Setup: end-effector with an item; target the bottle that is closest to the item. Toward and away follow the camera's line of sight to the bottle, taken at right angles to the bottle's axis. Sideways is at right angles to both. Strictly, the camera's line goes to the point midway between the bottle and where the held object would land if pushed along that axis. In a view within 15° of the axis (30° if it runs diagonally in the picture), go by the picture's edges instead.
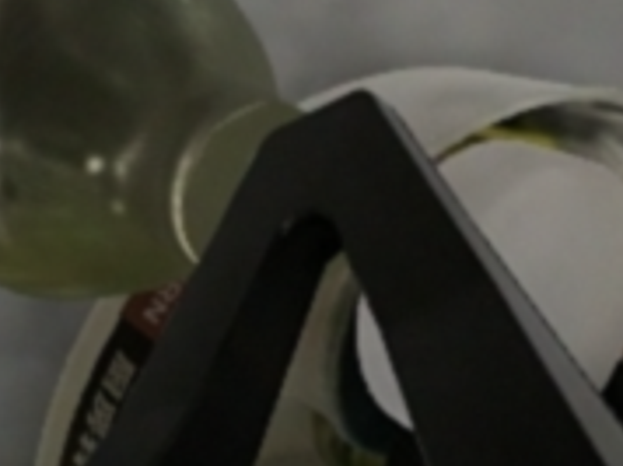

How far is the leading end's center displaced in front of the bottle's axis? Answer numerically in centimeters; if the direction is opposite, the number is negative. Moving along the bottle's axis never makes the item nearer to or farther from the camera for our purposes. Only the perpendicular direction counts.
0.8
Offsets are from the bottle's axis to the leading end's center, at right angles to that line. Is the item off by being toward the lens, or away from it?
Toward the lens, 8 mm.
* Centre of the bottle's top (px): [298, 209]
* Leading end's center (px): [467, 284]
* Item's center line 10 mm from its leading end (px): [542, 315]
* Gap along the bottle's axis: 3.7 cm
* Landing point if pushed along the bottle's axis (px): [254, 191]
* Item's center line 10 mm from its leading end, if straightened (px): [542, 314]
